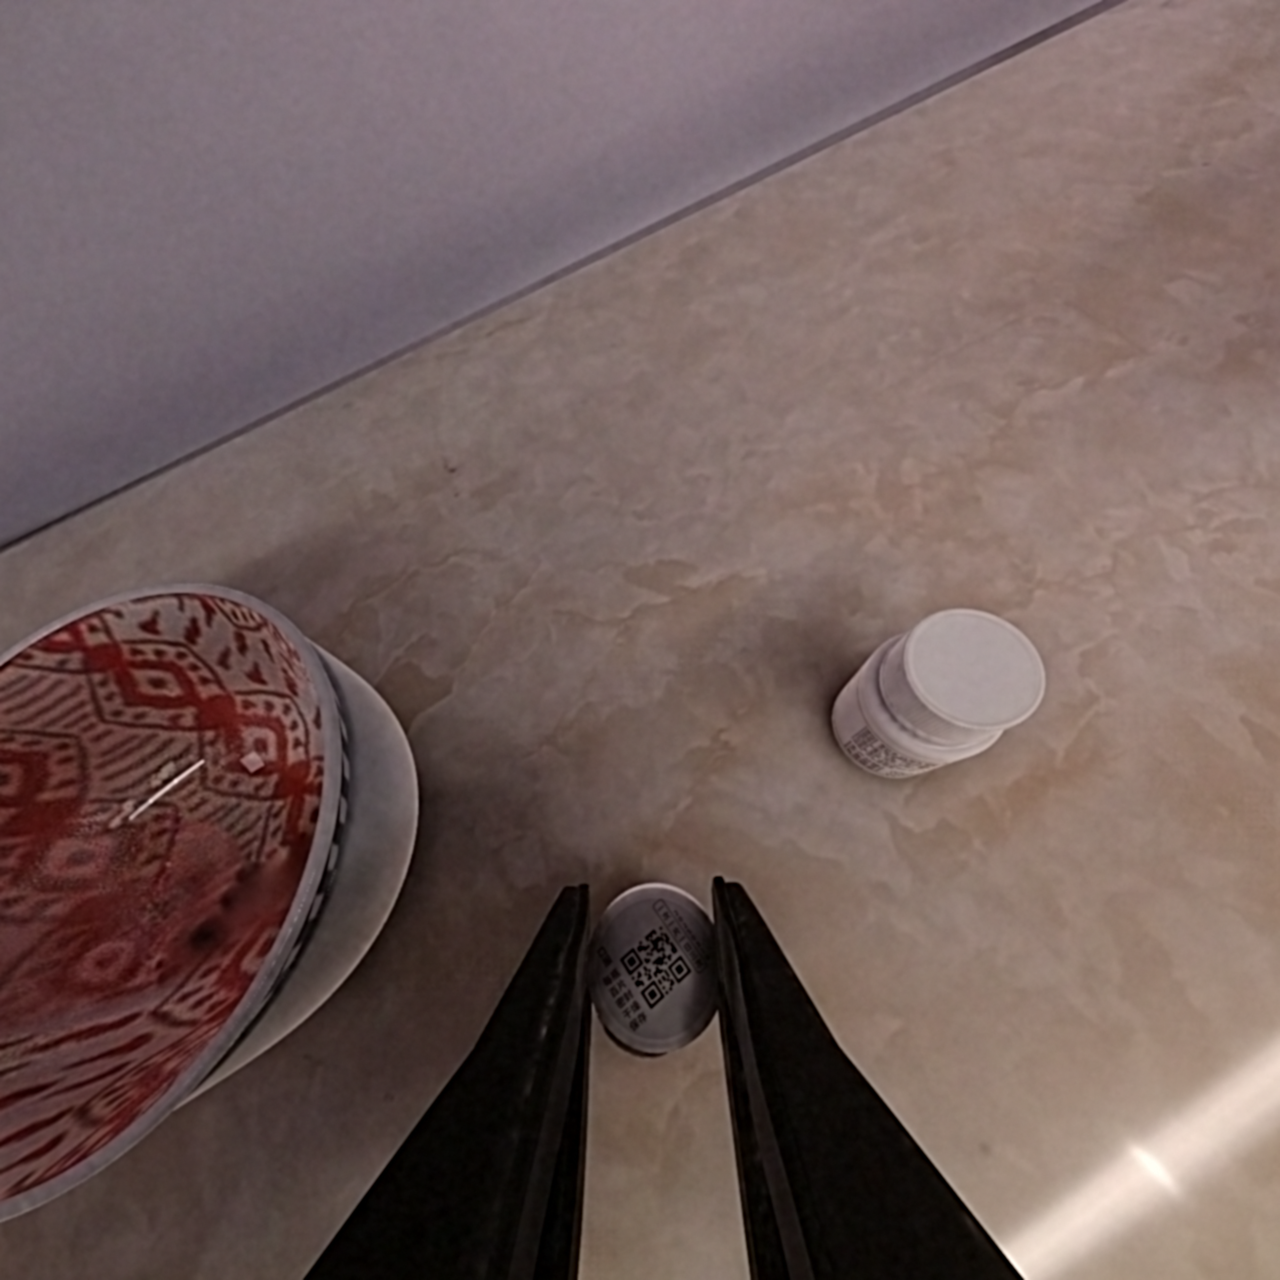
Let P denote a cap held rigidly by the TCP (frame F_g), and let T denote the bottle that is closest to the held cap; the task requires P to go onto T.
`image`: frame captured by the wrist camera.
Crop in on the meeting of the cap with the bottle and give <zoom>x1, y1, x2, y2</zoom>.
<zoom>500, 790, 910, 1200</zoom>
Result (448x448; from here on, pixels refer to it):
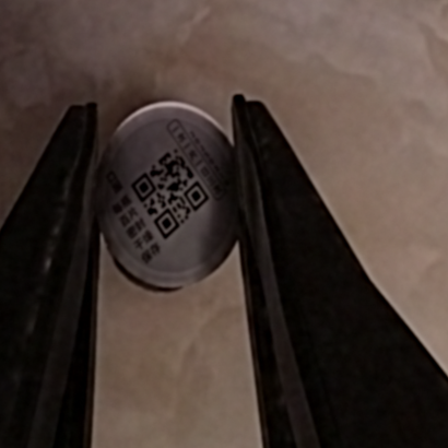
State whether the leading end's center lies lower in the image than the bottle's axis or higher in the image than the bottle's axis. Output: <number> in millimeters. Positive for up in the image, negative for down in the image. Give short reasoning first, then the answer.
Leading end at [170, 181], bottle at [158, 221]
Gap along the axis ≈ 6.9 mm
Pushed straight on, it lands at [174, 174]
Its miss has a component of 48.2 px up in the image
Scale that way ≈ 6.13 px/mm
Offset = 48.2 / 6.13 = 7.9 mm
Final answer: 7.9
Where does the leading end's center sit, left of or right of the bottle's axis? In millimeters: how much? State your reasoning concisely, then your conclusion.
Leading end at [170, 181], bottle at [158, 221]
Gap along the axis ≈ 6.9 mm
Pushed straight on, it lands at [174, 174]
Its miss has a component of 16.4 px right
Scale that way ≈ 5.15 px/mm
Offset = 16.4 / 5.15 = 3.2 mm
Final answer: 3.2 mm right
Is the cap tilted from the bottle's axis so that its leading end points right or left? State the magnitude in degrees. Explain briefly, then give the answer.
Leading end at [170, 181]
10 mm back along its center line: [170, 190]
If it were straight, that would be at [164, 194]
The difference has a component of 5.5 px right
At about 5.96 px/mm, that's 5.5 / 5.96 = 0.9 mm
Its rear end leans asin(0.9 / 10) = 5° that way, so its leading end points left
Final answer: 5° left
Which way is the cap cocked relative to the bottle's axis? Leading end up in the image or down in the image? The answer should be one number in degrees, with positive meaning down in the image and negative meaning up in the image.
4
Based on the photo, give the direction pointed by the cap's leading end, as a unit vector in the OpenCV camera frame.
[0.04, 0.44, 0.90]
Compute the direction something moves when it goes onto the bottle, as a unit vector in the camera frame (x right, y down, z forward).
[0.14, 0.38, 0.91]
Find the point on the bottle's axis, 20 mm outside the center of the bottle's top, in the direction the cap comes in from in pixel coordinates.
[142, 258]
